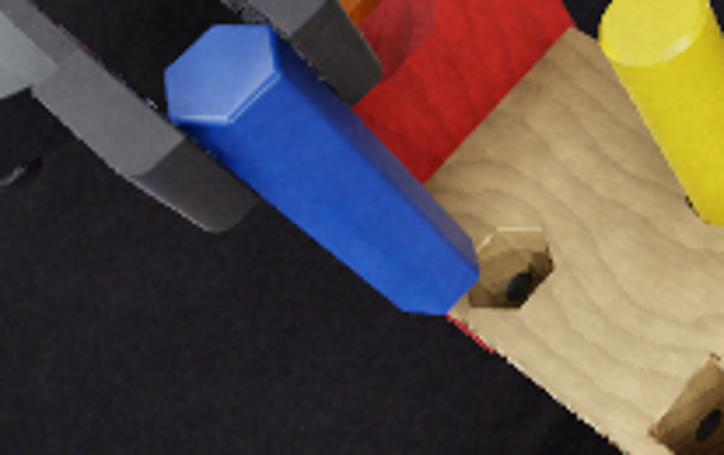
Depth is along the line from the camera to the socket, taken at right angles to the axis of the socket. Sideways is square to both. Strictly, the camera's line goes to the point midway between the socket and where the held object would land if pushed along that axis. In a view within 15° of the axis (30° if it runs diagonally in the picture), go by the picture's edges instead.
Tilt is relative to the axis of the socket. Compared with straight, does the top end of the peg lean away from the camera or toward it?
toward
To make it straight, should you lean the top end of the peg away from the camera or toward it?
away
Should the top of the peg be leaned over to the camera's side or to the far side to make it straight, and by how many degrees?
To the far side, 4 degrees.
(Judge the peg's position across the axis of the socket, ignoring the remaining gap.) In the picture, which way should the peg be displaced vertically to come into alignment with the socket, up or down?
Up
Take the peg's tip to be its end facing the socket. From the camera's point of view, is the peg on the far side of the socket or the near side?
The far side
